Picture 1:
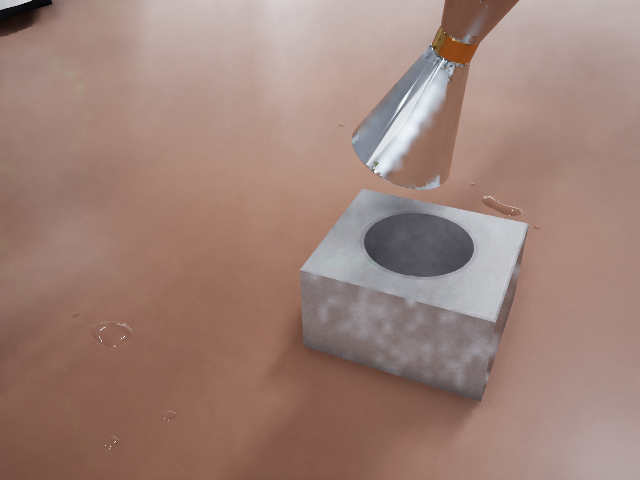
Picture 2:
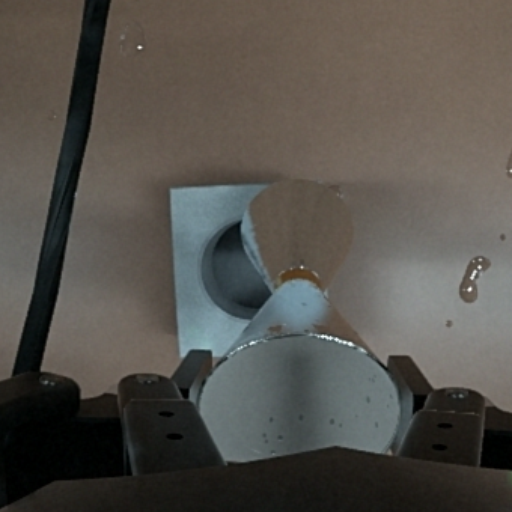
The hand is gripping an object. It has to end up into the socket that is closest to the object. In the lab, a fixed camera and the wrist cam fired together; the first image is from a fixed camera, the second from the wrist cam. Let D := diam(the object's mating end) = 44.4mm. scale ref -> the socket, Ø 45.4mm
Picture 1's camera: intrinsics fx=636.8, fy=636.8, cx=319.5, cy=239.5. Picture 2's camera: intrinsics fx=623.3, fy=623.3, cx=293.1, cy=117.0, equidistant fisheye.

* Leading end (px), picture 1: [400, 153]
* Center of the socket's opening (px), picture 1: [418, 242]
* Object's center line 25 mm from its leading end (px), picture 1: [424, 105]
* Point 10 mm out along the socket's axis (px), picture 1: [420, 222]
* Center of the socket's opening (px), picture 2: [252, 269]
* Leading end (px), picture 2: [297, 232]
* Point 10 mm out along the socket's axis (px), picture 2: [250, 271]
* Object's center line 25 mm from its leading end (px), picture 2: [297, 258]
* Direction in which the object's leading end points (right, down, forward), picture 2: [0.00, -0.20, 0.98]
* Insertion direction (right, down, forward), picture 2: [0.00, 0.16, 0.99]
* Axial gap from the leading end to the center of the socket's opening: 28.1 mm
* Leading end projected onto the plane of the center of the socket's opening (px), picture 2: [297, 230]
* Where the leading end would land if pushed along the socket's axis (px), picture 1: [397, 209]

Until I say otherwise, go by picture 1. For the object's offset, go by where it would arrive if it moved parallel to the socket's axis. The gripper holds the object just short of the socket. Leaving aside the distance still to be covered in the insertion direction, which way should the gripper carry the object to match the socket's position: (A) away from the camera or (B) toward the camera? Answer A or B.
B

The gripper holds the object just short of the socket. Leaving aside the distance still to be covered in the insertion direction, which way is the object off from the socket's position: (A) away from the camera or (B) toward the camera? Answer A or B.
A

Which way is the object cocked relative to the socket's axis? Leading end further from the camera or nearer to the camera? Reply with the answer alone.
Further

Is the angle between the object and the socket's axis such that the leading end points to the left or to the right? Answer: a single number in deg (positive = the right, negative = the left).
-19

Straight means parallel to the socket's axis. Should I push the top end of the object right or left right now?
Left

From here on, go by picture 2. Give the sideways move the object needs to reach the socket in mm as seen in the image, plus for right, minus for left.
-19.8 mm

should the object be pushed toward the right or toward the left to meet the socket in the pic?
toward the left
